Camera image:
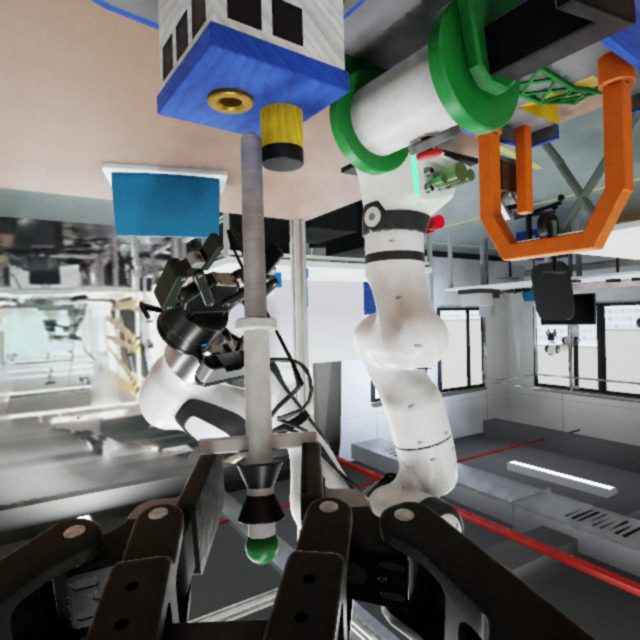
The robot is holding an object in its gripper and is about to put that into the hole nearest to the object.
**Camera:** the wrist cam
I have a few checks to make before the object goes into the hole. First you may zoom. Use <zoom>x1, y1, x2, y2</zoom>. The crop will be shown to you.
<zoom>170, 60, 320, 210</zoom>
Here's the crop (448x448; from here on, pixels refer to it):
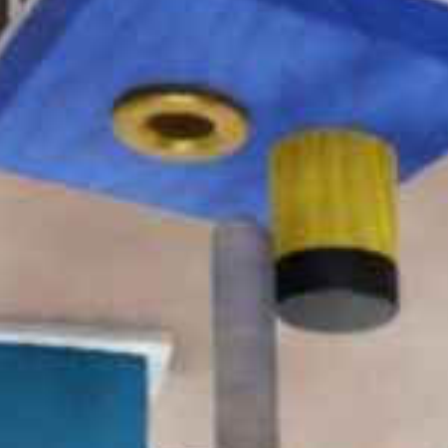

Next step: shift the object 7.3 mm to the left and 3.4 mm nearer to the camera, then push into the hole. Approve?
No. Tilt the object's back end 10 degrees further from the camera, pivoting on its leading end. Then make that move, and push it straight in.

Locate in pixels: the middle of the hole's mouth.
(181, 132)

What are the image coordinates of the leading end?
(241, 223)

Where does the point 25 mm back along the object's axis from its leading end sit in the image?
(246, 406)

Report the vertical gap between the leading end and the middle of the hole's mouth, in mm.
9.8 mm

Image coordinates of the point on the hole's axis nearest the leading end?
(183, 210)
